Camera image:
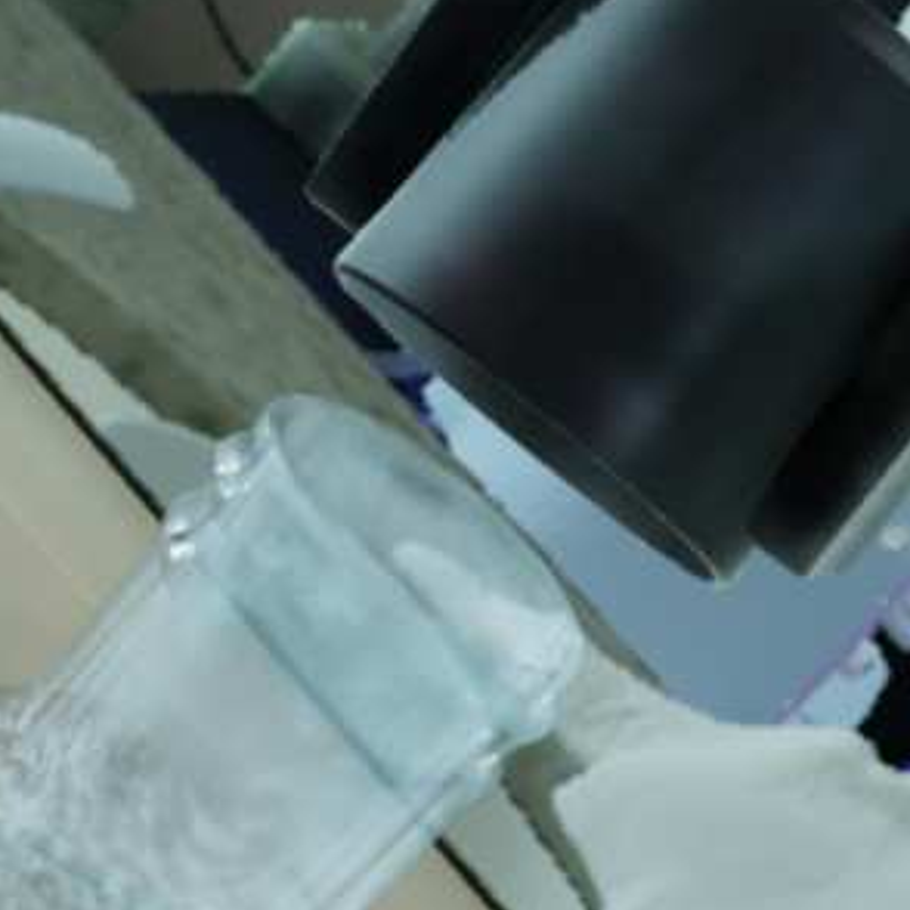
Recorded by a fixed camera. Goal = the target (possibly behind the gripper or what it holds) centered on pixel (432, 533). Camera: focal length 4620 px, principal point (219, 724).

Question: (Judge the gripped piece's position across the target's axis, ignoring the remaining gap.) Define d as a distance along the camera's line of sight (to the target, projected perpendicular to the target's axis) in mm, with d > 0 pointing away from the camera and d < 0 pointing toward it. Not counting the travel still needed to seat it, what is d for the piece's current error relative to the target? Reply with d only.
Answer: 3
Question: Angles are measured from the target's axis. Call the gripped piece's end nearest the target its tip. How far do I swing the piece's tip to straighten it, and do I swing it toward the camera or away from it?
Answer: 21°, away from the camera
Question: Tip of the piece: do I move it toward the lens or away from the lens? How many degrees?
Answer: Away from the lens, 21°
